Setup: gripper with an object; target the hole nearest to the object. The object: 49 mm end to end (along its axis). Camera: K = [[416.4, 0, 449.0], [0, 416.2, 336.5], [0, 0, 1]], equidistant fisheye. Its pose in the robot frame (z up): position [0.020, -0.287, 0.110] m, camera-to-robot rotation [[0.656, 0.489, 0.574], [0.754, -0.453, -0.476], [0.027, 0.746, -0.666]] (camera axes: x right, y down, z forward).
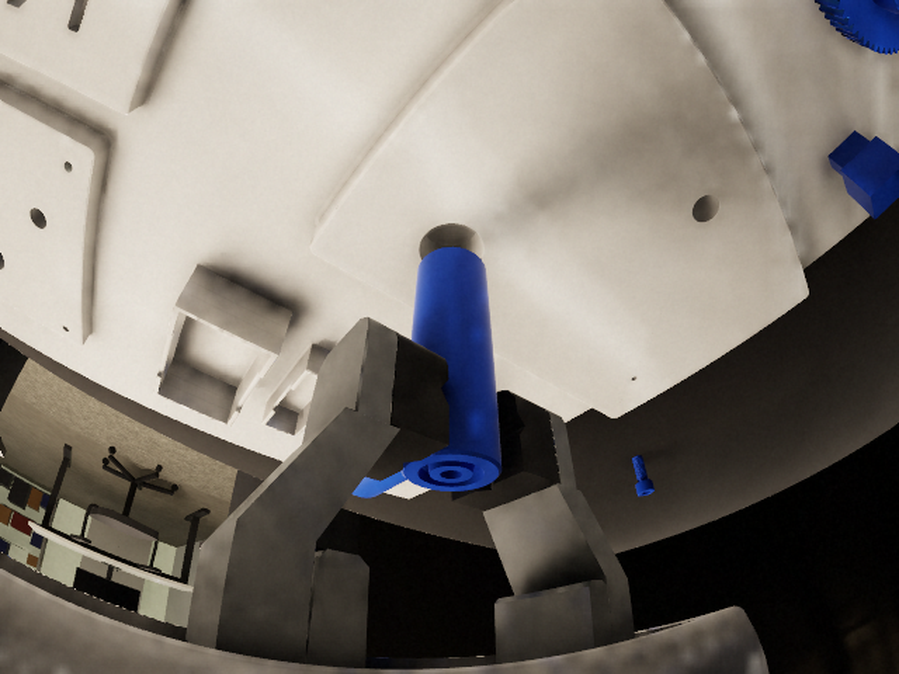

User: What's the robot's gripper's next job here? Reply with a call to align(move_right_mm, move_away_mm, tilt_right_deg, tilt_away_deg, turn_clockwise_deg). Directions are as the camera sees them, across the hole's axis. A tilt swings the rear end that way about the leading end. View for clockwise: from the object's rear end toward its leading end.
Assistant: align(0.2, 3.5, 2, 0, 0)

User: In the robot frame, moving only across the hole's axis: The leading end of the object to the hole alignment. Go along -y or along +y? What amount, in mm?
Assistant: -y, 2.1 mm

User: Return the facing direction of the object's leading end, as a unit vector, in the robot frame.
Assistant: [0.02, 0.02, -1.00]

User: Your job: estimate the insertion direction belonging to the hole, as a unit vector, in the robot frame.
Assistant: [0.00, 0.00, -1.00]
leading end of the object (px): (451,273)
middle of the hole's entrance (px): (451,250)
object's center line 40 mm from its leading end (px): (451,425)
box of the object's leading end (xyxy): [417, 245, 486, 298]
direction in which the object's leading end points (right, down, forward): [0.01, -0.74, 0.67]
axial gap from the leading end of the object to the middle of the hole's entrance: 13.9 mm
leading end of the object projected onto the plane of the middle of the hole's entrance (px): (450,239)
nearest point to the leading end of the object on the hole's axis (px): (453,284)
